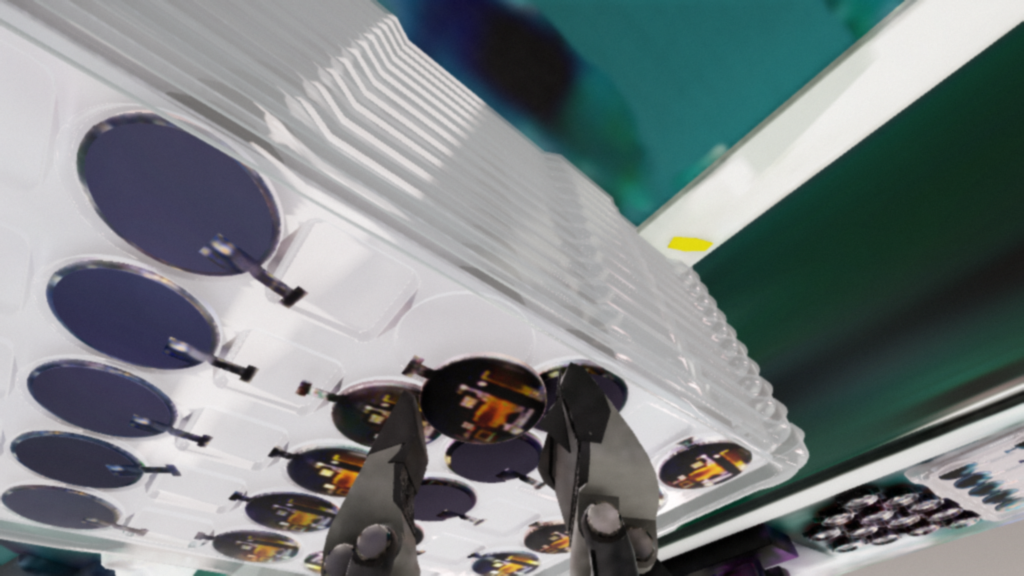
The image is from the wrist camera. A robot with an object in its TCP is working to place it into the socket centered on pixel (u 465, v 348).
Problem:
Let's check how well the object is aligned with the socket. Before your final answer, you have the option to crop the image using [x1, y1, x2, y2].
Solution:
[320, 210, 610, 500]
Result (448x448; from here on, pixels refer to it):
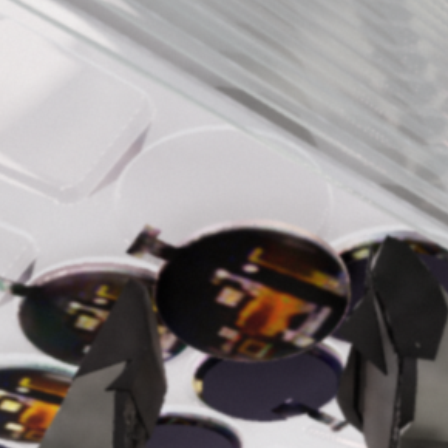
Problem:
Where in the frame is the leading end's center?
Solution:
(253, 290)
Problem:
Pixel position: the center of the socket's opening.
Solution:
(225, 214)
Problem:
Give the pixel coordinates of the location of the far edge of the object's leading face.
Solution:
(250, 352)
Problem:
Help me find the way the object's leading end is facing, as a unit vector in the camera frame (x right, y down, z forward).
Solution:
[-0.04, -0.55, 0.84]
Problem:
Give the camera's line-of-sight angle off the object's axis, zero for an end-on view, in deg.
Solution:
48°
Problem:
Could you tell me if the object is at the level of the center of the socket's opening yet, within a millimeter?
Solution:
no
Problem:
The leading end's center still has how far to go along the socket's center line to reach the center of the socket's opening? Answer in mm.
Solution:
6.6 mm
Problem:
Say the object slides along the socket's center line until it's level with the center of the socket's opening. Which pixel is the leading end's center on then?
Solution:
(253, 267)
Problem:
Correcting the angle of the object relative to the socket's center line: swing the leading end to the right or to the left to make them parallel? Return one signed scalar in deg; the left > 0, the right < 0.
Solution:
1
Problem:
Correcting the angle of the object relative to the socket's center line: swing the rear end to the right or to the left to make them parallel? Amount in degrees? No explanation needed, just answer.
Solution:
right, 1°
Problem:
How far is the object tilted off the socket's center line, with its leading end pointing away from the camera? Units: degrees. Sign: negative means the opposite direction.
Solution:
5
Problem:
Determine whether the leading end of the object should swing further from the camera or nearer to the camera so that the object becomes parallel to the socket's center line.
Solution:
nearer
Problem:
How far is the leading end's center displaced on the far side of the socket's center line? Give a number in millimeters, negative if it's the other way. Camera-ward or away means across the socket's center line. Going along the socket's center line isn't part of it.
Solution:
18.7
